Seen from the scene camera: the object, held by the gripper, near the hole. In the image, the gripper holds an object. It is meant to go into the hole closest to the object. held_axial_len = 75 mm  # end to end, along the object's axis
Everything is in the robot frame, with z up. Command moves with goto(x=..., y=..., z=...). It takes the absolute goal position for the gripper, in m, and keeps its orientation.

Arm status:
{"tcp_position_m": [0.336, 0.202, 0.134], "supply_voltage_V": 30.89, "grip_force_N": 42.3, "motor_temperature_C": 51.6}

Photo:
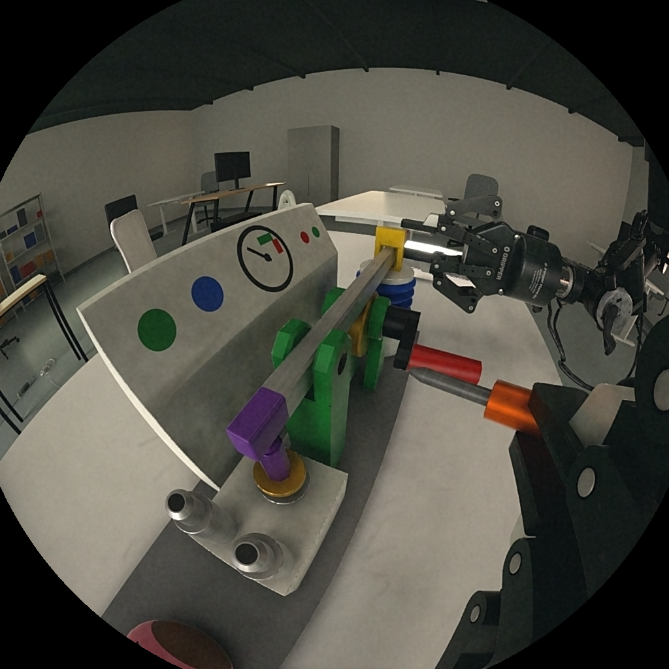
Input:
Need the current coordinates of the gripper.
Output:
[0.336, 0.202, 0.134]

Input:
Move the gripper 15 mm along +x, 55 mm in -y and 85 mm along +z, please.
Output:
goto(x=0.351, y=0.147, z=0.219)
